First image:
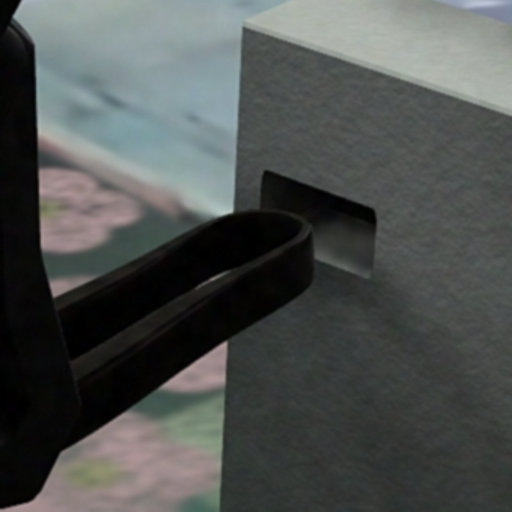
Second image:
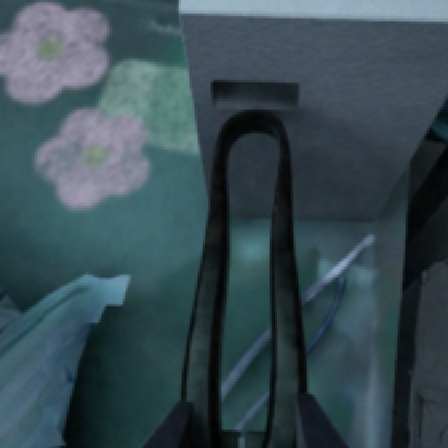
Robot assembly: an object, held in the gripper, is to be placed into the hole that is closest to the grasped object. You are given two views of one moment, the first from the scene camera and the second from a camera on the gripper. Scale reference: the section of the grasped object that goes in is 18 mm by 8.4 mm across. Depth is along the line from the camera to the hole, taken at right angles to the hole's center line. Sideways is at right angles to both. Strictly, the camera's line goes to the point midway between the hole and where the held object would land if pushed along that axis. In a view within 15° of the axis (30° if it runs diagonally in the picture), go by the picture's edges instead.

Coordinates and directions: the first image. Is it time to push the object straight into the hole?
No. Twist the object 7° clockwise, as seen from its back end. Then push it straight in.
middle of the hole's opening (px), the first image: [316, 223]
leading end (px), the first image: [291, 237]
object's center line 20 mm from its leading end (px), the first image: [207, 283]
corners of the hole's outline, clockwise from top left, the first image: [261, 168], [377, 210], [372, 280], [258, 237]
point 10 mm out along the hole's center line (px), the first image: [276, 246]
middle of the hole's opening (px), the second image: [255, 95]
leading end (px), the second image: [254, 118]
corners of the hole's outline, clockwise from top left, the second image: [210, 80], [300, 83], [296, 110], [212, 107]
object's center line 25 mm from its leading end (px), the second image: [251, 214]
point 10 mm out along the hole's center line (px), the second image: [253, 131]
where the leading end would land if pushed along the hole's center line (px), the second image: [255, 95]
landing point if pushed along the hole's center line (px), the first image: [317, 222]
